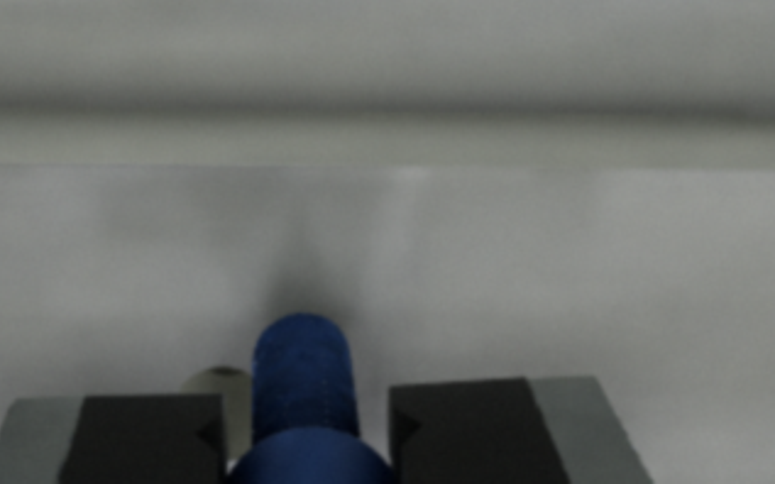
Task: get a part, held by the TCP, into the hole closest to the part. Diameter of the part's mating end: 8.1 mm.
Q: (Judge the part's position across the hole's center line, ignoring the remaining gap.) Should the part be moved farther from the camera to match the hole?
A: Yes
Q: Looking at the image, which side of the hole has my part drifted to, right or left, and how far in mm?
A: Right, 6.7 mm
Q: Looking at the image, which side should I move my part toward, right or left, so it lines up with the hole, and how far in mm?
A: Left, 6.7 mm
